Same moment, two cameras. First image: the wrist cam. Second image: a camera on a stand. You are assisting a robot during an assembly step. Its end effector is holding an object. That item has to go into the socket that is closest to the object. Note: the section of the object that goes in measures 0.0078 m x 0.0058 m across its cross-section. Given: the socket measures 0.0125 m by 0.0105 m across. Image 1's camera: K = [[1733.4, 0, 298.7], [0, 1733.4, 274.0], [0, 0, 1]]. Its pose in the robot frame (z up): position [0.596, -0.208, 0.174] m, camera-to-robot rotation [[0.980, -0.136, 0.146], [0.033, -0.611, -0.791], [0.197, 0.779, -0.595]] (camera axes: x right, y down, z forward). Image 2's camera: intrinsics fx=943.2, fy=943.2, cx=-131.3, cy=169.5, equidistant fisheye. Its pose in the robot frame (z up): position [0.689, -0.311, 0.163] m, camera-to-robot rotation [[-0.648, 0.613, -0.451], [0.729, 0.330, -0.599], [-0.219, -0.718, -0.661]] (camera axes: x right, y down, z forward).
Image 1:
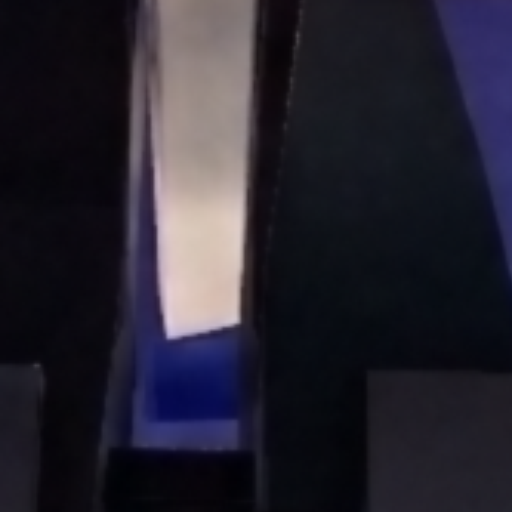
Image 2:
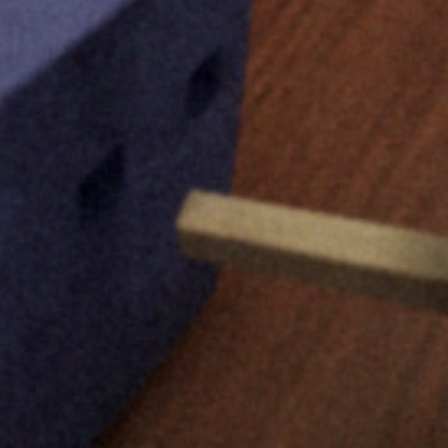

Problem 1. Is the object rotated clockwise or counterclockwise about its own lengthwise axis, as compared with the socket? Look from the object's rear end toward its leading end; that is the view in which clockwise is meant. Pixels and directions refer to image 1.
counterclockwise

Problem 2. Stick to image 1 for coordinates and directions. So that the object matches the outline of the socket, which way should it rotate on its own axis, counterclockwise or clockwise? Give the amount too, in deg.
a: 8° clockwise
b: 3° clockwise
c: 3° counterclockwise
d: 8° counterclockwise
a

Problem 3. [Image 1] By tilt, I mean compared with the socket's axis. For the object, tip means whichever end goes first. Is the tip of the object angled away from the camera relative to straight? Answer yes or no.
yes

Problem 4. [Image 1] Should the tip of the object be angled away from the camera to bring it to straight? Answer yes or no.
no
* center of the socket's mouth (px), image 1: [199, 380]
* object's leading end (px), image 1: [199, 310]
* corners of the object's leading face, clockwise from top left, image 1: [159, 290], [230, 280], [239, 330], [167, 340]
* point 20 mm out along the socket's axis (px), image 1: [197, 266]
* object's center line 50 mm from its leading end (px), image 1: [192, 60]
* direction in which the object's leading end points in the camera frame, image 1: [-0.04, 0.40, 0.91]
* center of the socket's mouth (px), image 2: [102, 189]
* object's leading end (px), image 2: [182, 221]
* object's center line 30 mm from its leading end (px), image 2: [393, 259]
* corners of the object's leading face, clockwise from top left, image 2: [190, 188], [197, 219], [173, 255], [165, 224]
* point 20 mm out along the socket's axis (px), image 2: [229, 241]
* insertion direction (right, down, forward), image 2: [-0.73, -0.33, 0.60]
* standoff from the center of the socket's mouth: 1.28 cm
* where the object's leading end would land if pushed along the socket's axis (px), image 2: [102, 189]
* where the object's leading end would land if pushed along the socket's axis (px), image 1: [200, 380]
